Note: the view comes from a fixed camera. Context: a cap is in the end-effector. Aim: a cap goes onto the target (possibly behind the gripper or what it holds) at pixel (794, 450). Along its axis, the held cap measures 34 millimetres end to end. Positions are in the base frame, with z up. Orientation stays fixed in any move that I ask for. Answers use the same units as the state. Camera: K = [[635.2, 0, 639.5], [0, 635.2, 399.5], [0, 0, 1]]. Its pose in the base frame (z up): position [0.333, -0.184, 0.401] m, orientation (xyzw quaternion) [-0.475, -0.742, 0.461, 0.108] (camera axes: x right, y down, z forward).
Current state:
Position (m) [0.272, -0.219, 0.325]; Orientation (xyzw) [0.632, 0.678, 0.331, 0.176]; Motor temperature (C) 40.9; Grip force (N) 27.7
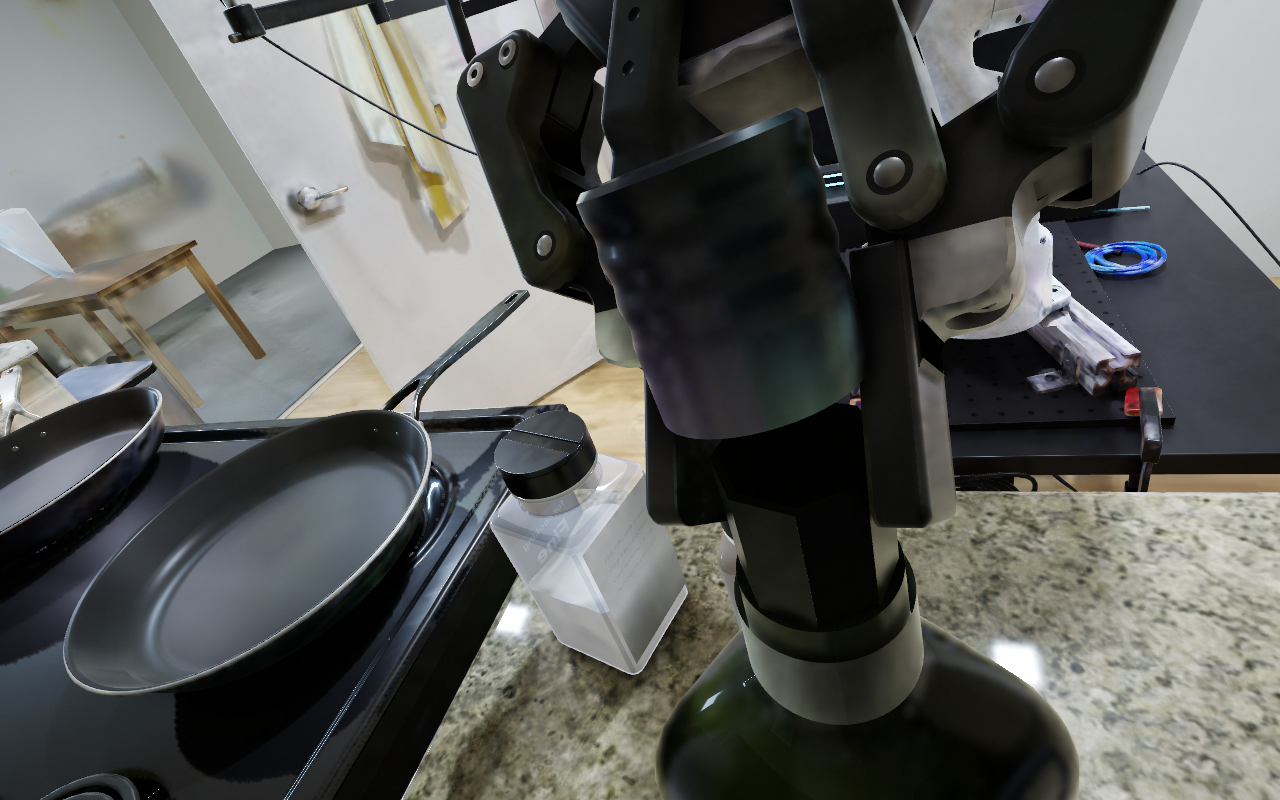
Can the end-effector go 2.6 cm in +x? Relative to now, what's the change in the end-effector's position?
[0.026, 0.000, 0.000]

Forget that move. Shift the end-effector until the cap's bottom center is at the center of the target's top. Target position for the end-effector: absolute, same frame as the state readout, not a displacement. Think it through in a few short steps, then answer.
Now at [0.272, -0.219, 0.325]
Move by [0.003, 0.005, -0.009]
x: 0.272 + 0.003 = 0.275
y: -0.219 + 0.005 = -0.214
z: 0.325 - 0.009 = 0.316
Final answer: [0.275, -0.214, 0.316]
